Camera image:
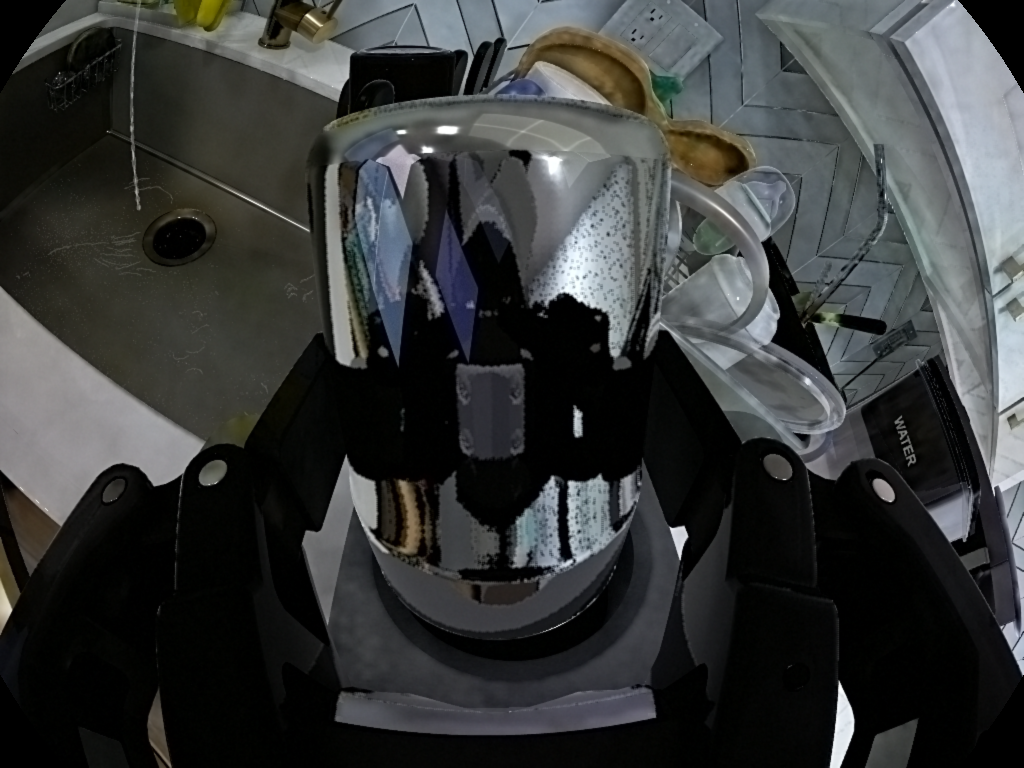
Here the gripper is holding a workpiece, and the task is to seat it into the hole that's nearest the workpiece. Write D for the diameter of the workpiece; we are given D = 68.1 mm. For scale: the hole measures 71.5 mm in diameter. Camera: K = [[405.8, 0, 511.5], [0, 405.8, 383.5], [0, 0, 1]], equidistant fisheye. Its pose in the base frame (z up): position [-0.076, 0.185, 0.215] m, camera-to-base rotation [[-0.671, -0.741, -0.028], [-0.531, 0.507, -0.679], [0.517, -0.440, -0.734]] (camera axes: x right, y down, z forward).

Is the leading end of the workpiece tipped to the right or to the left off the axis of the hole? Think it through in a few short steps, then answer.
Leading end at [497, 526]
50 mm back along its center line: [492, 370]
If it were straight, that would be at [499, 383]
The difference has a component of 7.3 px to the left
At about 5.16 px/mm, that's 7.3 / 5.16 = 1.4 mm
Its rear end leans asin(1.4 / 50) = 2° that way, so its leading end points to the right
So: Right

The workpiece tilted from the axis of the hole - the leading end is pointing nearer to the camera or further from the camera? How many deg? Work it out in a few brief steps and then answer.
If it were straight, the workpiece would be seen about 32° from end-on
It's seen about 37° from end-on
Its rear end leans 37 - 32 = 5° further from the camera, so its leading end points nearer to the camera
So: 5° nearer

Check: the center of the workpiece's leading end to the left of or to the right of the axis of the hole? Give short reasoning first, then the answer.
Leading end at [497, 526], hole at [512, 541]
Gap along the axis ≈ 6.9 mm
Pushed straight in, it lands at [497, 538]
Its miss has a component of 14.8 px to the left
Scale that way ≈ 3.46 px/mm
Offset = 14.8 / 3.46 = 4.3 mm
So: Left

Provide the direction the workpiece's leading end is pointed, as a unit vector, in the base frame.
[-0.64, 0.06, -0.77]

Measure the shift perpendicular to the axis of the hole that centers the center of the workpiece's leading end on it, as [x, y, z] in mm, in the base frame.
[-3.3, -1.6, 2.4]

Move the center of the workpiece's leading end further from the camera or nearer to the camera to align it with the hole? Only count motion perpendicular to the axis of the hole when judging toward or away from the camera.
Nearer

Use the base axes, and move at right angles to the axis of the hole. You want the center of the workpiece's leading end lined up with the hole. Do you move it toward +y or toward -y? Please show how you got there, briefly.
Move to the right ≈ 4.3 mm, along [-0.70, -0.52, 0.50]
Move further from the camera ≈ -0.7 mm, along [0.42, -0.86, -0.30]
y: 4.3 × -0.52 + -0.7 × -0.86 = -1.6 mm
So: -y
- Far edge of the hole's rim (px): [514, 451]
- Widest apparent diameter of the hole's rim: 244 px
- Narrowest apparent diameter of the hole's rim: 208 px
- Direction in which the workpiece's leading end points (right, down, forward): [0.00, 0.84, 0.54]
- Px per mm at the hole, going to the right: 3.5
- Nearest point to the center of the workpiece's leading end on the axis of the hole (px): [513, 529]
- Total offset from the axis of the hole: 4.3 mm
